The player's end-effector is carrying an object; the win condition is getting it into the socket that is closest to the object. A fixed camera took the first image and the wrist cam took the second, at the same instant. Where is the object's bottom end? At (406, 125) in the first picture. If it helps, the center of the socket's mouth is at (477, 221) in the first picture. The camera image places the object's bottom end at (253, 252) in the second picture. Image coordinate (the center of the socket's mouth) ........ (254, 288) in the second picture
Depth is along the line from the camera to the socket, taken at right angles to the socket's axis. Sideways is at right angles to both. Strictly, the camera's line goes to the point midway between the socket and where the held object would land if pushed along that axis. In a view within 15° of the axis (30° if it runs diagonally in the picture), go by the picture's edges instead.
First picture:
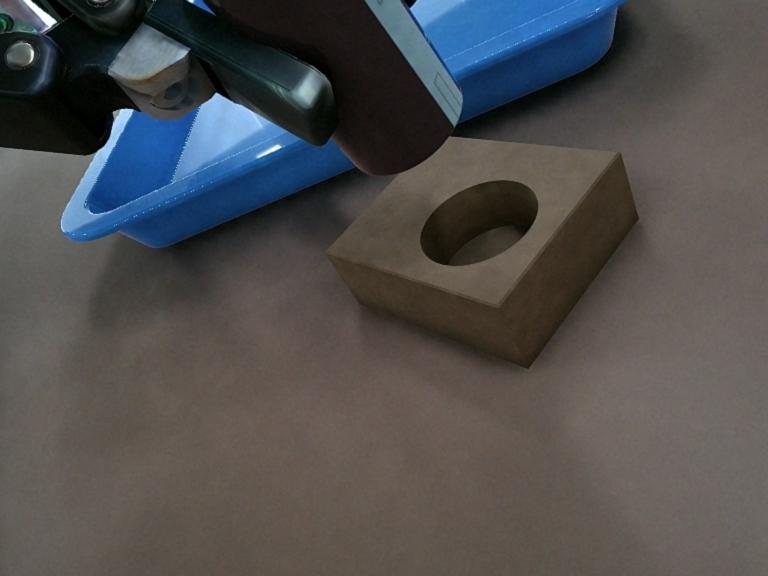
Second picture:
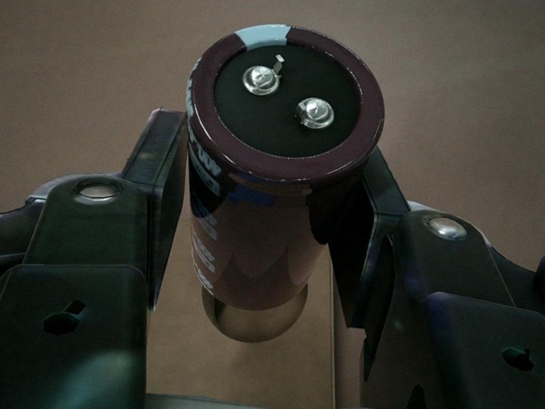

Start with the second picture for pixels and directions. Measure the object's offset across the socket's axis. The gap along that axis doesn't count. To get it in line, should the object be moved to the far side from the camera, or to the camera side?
To the far side from the camera, 4.0 mm.
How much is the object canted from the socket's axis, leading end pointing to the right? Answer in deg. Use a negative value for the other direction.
-14.2
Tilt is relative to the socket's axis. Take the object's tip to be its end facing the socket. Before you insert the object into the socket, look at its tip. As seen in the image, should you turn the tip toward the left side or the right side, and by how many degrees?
The right side, 14.2 degrees
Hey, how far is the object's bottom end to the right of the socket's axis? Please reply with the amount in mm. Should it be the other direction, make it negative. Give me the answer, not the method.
4.4
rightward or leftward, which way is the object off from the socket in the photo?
rightward
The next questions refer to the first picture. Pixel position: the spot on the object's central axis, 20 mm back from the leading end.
(359, 65)
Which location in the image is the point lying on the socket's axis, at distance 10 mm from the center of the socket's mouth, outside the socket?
(464, 192)
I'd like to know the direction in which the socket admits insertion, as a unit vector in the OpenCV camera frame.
[0.43, 0.67, 0.61]
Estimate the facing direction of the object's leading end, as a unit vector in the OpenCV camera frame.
[0.52, 0.46, 0.72]
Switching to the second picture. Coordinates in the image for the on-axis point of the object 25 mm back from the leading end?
(263, 205)
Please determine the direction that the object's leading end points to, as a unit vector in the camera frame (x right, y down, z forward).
[-0.12, 0.47, 0.87]
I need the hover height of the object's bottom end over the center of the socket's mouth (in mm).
35.9
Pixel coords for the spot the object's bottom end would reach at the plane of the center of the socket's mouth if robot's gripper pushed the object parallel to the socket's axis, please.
(272, 292)
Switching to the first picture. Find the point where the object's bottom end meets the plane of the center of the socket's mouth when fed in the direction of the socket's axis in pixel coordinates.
(460, 234)
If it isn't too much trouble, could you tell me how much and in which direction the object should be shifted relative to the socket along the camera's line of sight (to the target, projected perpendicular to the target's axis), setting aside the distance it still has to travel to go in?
2.3 mm away from the camera
